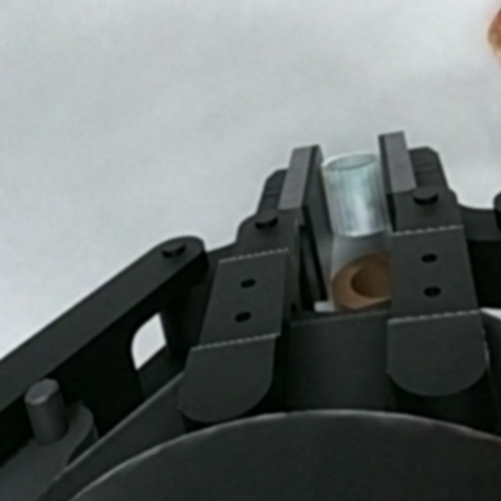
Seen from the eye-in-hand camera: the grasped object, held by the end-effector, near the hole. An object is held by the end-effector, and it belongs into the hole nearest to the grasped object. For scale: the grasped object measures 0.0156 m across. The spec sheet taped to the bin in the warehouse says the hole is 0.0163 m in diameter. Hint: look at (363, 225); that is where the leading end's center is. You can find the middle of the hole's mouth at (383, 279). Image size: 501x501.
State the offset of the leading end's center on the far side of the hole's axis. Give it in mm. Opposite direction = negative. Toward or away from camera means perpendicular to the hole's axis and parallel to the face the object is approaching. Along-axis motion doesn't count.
5.0
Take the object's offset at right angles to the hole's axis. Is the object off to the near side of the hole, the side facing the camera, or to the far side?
far
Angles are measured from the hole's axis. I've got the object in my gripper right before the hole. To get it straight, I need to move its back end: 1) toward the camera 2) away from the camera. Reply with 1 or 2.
1
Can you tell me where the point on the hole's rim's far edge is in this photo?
(379, 261)
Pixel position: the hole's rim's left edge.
(350, 284)
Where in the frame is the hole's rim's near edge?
(386, 297)
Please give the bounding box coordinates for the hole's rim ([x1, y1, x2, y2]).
[350, 260, 416, 298]
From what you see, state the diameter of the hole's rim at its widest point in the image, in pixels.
67 px
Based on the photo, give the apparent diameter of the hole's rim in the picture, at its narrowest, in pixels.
37 px
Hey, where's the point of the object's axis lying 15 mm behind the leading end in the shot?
(352, 166)
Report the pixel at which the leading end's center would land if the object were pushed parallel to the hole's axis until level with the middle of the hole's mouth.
(371, 269)
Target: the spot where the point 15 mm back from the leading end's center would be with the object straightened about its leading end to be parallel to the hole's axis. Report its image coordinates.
(352, 169)
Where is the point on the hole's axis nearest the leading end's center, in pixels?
(374, 233)
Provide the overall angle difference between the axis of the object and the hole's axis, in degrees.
8 deg
